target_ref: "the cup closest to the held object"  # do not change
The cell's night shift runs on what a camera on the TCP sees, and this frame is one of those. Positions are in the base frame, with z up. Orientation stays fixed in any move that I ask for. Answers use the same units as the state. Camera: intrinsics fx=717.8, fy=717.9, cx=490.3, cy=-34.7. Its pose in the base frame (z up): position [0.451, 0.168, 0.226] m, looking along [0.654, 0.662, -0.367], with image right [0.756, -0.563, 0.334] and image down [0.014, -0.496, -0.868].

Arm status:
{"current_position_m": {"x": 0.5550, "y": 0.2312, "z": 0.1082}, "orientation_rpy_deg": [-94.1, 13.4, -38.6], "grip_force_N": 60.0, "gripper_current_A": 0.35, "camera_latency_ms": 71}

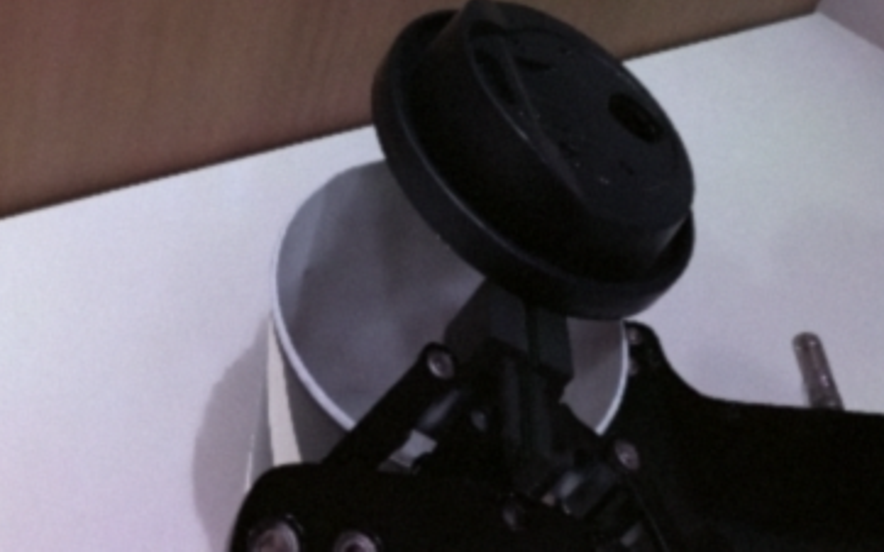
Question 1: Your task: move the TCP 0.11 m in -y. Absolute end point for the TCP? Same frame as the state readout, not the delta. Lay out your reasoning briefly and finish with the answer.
Now at {"x": 0.5550, "y": 0.2312, "z": 0.1082}
Move by {"x": 0.0000, "y": -0.1100, "z": 0.0000}
x: 0.5550 + 0.0000 = 0.5550
y: 0.2312 - 0.1100 = 0.1212
z: 0.1082 + 0.0000 = 0.1082
Answer: {"x": 0.5550, "y": 0.1212, "z": 0.1082}
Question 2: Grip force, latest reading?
60.0 N
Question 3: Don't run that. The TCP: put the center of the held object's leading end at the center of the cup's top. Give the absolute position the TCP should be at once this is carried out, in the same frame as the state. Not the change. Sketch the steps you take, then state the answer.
Now at {"x": 0.5550, "y": 0.2312, "z": 0.1082}
Move by {"x": -0.0206, "y": -0.0114, "z": -0.0265}
x: 0.5550 - 0.0206 = 0.5344
y: 0.2312 - 0.0114 = 0.2198
z: 0.1082 - 0.0265 = 0.0817
Answer: {"x": 0.5344, "y": 0.2198, "z": 0.0817}
